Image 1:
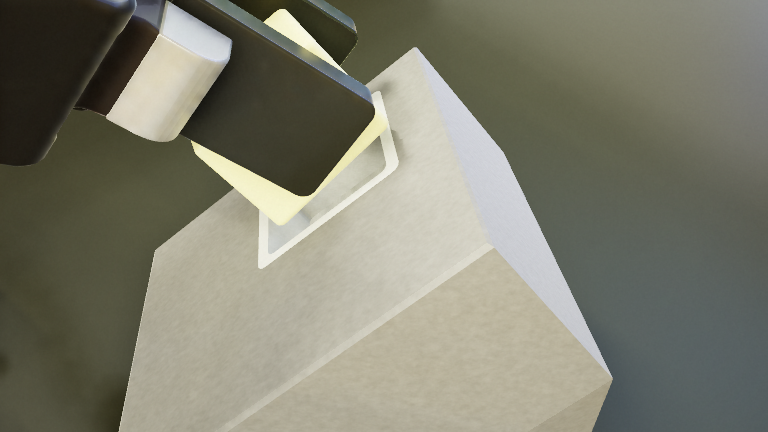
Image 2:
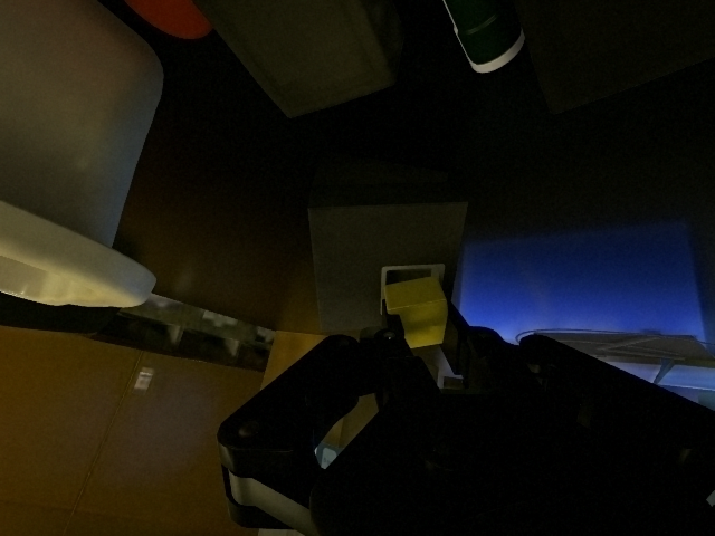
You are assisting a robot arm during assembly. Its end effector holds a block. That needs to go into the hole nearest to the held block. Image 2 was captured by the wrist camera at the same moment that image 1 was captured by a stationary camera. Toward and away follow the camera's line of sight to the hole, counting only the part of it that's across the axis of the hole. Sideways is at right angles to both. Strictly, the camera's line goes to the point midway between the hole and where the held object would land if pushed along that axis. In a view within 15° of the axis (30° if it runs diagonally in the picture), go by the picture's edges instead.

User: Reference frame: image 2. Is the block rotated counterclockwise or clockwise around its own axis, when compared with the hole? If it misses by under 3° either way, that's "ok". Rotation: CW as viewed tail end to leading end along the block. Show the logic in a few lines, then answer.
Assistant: Across its leading end, its midline runs from x=387, y=304 to x=439, y=295
Matched to the hole, that would run from x=387, y=300 to x=439, y=299
So it's rolled about 12° counterclockwise
Answer: Counterclockwise
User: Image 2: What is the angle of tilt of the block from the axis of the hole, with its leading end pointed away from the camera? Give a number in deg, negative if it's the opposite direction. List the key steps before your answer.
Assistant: If it were straight, the block would be seen about 40° from end-on
It's seen about 38° from end-on
Its tail end leans 40 - 38 = 2° toward the camera, so its leading end points away from the camera
Answer: 2
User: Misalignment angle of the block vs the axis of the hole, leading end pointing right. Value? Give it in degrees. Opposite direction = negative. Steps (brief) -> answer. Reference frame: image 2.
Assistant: Leading end at x=413, y=300
20 mm back along its center line: x=419, y=324
If it were straight, that would be at x=421, y=324
The difference has a component of 2.1 px left
At about 2.07 px/mm, that's 2.1 / 2.07 = 1.0 mm
Its tail end leans asin(1.0 / 20) = 3° that way, so its leading end points right
Answer: 3
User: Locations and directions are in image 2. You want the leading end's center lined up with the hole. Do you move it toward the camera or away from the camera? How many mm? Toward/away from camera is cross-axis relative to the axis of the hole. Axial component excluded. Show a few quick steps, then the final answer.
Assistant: Image 2: leading end at x=413, y=300, hole at x=411, y=290
Image 1: leading end at x=318, y=149, hole at x=322, y=174
Let g be the gap along the axis, d the offset away from image 2's camera, and s the offset to the right in image 2
s ≈ -0.8 mm
In image 2 it looks 5.0 mm out along the axis: 0.61 g + 0.79 d = 5.0
In image 1 it looks 3.9 mm out along the axis: 0.92 g + 0.01 d + 0.4 s = 3.9
Solving: g = 4.6 mm, d = 2.8 mm
Answer: Toward, 2.8 mm
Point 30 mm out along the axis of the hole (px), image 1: x=213, y=64
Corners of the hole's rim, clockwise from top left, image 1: x=268, y=180, x=371, y=100, x=387, y=167, x=268, y=257
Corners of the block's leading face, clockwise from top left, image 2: x=383, y=284, x=436, y=274, x=441, y=314, x=391, y=323
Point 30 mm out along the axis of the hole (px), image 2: x=424, y=328
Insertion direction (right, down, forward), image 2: [-0.06, -0.52, 0.85]
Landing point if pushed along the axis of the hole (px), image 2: x=411, y=295
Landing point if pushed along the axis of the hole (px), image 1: x=333, y=165
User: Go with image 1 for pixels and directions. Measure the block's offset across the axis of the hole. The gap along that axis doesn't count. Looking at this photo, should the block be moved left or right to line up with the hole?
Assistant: It should be moved left.
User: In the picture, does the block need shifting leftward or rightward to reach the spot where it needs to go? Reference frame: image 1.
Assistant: It needs shifting leftward.
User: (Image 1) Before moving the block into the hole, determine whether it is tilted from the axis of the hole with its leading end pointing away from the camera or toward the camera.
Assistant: Away
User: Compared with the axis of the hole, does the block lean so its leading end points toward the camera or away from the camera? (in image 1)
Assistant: Away
